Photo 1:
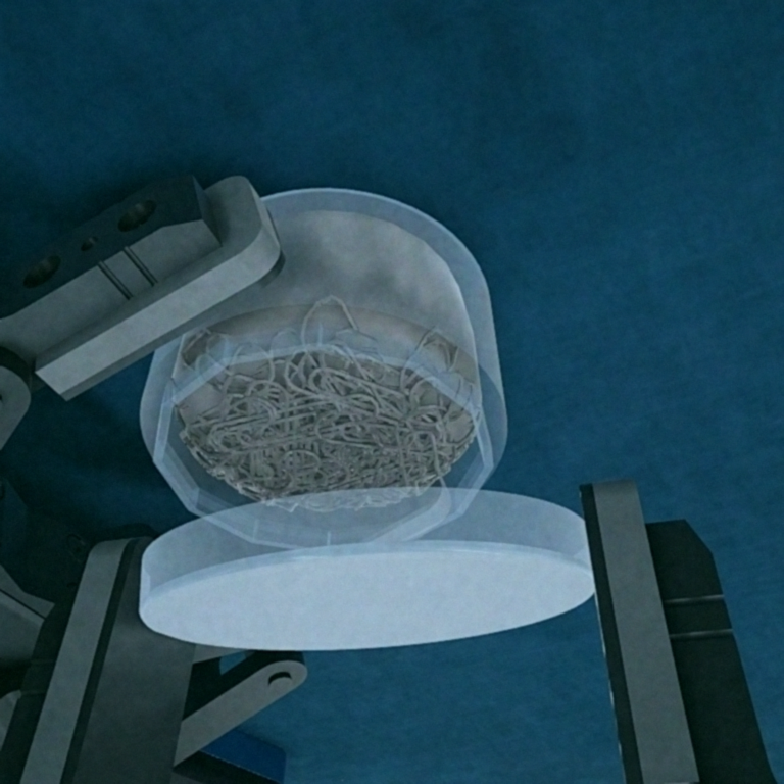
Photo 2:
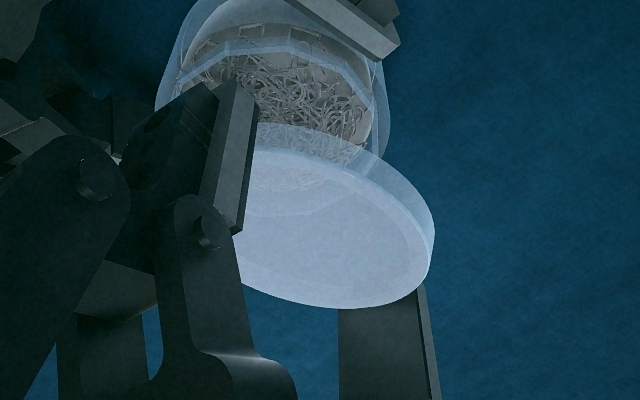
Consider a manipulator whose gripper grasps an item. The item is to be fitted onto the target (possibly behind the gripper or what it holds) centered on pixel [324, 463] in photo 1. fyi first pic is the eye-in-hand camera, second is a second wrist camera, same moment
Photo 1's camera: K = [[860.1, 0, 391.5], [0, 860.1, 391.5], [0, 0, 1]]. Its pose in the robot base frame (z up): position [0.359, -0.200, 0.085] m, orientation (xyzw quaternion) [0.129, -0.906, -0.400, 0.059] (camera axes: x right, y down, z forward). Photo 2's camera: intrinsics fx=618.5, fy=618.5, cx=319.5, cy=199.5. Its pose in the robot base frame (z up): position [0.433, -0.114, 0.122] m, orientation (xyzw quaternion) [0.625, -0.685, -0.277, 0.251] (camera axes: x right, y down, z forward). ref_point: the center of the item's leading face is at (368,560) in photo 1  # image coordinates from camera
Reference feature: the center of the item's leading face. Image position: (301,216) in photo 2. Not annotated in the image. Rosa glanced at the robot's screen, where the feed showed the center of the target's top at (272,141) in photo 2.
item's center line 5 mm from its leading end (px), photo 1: (371,596)
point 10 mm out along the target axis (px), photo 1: (320,516)
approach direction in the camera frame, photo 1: [0.00, -0.74, 0.67]
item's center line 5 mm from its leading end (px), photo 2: (295,234)
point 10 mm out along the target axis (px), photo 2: (269,168)
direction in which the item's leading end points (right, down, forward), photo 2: [0.25, -0.78, 0.57]
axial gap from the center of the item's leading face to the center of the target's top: 20.8 mm
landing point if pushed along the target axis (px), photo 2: (303,157)
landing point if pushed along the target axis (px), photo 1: (370,442)
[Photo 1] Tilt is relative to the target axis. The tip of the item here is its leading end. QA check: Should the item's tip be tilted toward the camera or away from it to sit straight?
The tip should be tilted 17° away from the camera.
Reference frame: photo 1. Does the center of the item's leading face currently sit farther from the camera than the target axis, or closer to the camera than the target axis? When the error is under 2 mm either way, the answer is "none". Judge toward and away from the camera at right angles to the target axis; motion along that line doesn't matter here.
closer
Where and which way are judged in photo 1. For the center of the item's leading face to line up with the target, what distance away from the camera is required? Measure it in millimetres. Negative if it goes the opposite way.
5.7
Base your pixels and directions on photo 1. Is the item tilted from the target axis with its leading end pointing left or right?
left
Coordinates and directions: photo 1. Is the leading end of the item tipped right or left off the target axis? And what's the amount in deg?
5 deg left
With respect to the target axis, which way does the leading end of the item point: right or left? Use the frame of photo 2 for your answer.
right
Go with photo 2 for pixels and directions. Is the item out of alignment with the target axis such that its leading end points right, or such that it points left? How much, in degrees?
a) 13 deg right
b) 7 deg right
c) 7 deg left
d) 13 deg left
a
